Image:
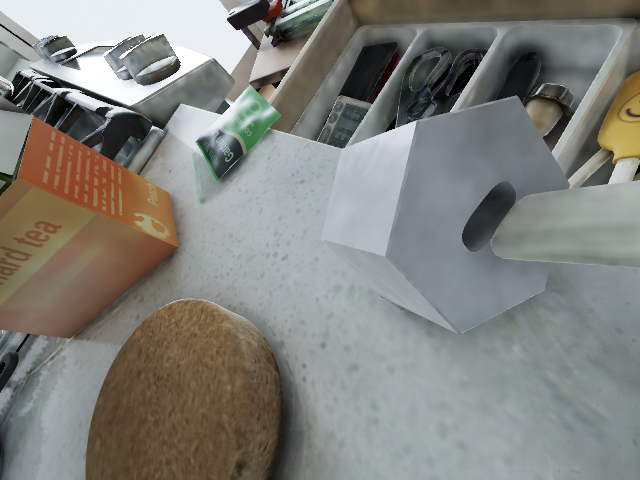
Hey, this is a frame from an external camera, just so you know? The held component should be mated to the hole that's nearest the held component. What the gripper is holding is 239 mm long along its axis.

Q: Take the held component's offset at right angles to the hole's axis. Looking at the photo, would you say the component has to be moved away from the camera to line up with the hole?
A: Yes
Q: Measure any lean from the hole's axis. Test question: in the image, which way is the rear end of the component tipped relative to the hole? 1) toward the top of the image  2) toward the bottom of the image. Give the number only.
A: 1
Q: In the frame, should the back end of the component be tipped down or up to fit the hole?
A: down
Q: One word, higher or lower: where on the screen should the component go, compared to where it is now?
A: higher
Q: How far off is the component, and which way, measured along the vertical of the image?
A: 2.2 mm toward the bottom
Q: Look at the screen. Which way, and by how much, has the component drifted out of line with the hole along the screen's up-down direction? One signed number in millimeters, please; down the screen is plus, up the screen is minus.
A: +2.2 mm
